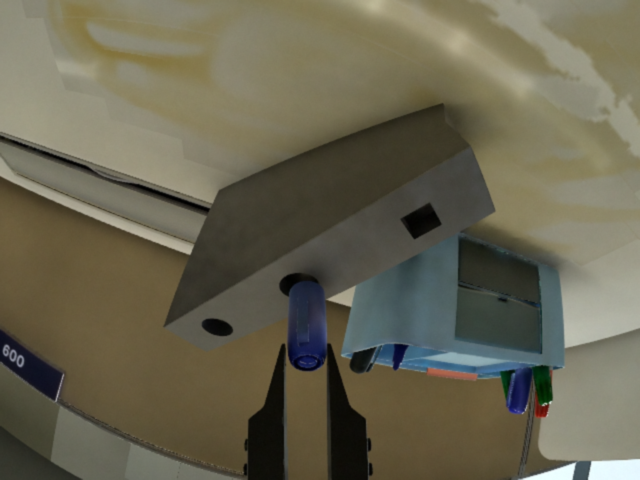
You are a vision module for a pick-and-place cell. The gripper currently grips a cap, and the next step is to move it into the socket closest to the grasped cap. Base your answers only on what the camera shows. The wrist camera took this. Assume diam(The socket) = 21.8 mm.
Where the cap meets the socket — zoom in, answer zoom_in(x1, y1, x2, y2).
zoom_in(220, 260, 400, 440)
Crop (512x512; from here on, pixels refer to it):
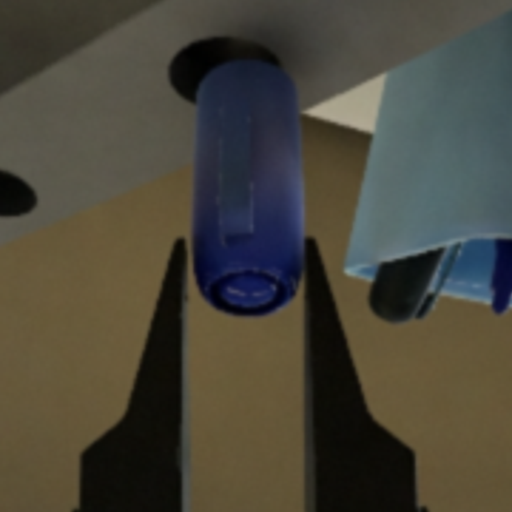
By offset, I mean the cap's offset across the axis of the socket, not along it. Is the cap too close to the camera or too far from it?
Too close
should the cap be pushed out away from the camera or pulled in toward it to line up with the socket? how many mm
pushed out away from the camera, 2 mm
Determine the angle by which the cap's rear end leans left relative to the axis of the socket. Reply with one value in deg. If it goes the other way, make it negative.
0
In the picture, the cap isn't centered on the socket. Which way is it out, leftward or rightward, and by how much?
Rightward, 4 mm
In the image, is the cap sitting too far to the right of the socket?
Yes
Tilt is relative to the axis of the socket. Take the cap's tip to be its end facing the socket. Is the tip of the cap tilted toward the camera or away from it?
away
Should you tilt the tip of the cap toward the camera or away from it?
toward
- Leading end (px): [247, 95]
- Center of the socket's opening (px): [226, 76]
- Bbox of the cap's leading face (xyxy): [197, 56, 297, 132]
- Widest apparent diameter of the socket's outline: 116 px
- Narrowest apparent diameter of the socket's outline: 74 px
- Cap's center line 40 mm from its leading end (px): [247, 273]
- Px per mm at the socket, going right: 5.3
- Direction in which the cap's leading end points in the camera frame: [-0.03, -0.52, 0.86]
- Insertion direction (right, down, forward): [-0.02, -0.65, 0.76]
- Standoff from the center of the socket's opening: 6 mm
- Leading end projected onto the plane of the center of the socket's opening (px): [248, 69]
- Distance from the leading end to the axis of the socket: 5 mm
